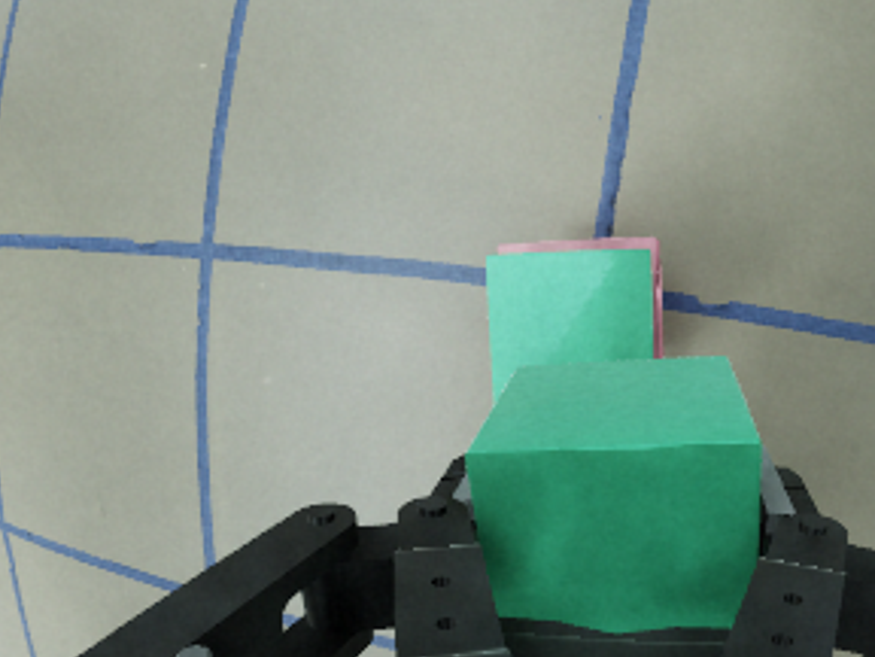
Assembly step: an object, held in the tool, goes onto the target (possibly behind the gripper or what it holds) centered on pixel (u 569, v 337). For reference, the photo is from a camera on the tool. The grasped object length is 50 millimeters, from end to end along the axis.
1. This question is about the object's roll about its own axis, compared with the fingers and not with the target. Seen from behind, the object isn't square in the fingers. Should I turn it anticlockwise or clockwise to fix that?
clockwise
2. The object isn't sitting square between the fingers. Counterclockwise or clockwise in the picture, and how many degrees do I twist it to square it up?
Clockwise, 5.8°
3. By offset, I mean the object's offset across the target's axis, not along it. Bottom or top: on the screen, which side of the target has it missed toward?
bottom
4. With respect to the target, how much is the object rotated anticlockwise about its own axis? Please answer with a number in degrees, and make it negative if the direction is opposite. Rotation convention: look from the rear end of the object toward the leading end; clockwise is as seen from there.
1.9
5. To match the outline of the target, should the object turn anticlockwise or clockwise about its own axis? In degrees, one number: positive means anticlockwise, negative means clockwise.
-1.9
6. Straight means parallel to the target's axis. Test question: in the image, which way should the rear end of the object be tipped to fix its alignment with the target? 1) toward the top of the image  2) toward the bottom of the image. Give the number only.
1
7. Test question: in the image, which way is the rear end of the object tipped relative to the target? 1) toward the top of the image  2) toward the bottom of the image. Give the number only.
2
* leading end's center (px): [627, 454]
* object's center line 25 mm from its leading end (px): [624, 503]
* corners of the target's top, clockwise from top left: [484, 254], [651, 247], [655, 420], [493, 423]
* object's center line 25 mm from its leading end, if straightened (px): [623, 489]
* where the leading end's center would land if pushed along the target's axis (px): [631, 416]
